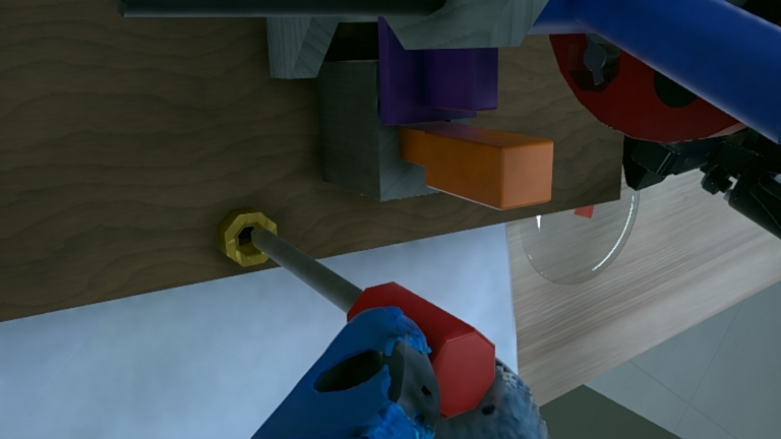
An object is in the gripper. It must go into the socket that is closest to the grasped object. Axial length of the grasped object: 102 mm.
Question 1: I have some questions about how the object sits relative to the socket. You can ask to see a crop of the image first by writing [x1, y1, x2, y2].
[210, 190, 320, 300]
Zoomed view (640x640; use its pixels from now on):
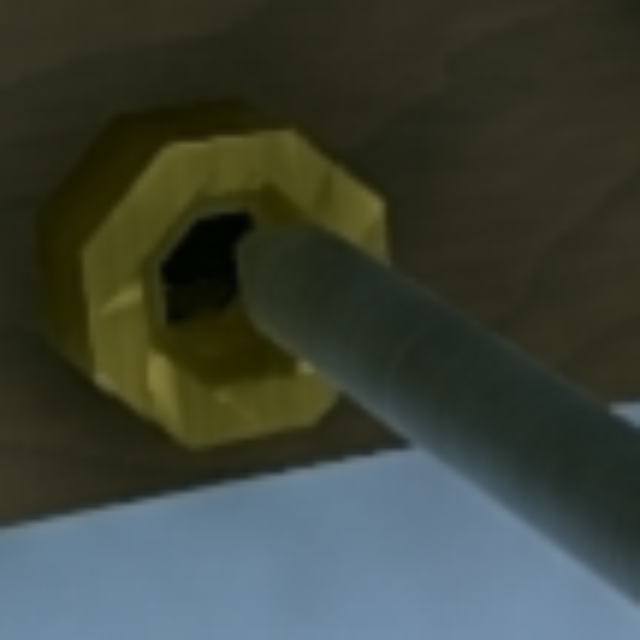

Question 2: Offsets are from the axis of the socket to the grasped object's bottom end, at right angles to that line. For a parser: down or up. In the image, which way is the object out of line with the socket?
up

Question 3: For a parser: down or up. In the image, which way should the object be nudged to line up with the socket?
down
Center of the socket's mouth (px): [241, 288]
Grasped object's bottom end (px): [253, 250]
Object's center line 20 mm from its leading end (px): [399, 351]
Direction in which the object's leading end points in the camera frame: [-0.51, -0.21, 0.83]
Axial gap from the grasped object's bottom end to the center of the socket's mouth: 1.1 mm
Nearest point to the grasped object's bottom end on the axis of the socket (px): [248, 293]
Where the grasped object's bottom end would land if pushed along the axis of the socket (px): [246, 246]
